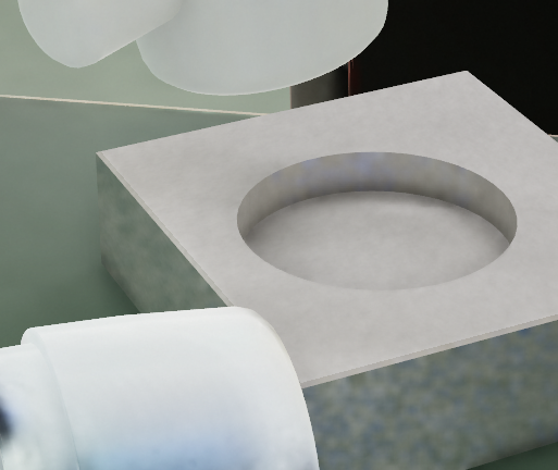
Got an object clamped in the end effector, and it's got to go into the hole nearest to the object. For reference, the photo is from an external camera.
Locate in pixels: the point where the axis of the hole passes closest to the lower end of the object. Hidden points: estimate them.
(378, 85)
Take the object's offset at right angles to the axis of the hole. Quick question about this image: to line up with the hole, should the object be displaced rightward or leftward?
It should be displaced rightward.
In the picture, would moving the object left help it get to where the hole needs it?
No
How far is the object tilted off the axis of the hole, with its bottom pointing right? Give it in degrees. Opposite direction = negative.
11
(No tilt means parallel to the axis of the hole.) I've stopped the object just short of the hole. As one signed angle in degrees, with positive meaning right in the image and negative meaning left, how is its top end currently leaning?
-11°
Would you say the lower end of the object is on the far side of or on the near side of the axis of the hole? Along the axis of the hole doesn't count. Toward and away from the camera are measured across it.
far side
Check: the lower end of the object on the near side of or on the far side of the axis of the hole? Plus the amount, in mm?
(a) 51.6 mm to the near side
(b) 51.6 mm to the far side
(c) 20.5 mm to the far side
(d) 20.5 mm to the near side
c
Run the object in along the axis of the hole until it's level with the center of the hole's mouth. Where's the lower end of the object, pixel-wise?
(268, 171)
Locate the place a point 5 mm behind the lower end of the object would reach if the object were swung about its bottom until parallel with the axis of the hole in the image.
(267, 22)
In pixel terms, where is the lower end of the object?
(267, 43)
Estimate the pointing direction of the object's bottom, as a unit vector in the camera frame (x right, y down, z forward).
[0.20, 0.85, 0.49]
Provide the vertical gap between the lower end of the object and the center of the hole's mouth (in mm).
31.8
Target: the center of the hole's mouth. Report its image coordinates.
(376, 217)
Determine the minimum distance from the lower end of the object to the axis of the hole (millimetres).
31.4
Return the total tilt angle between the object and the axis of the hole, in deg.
11
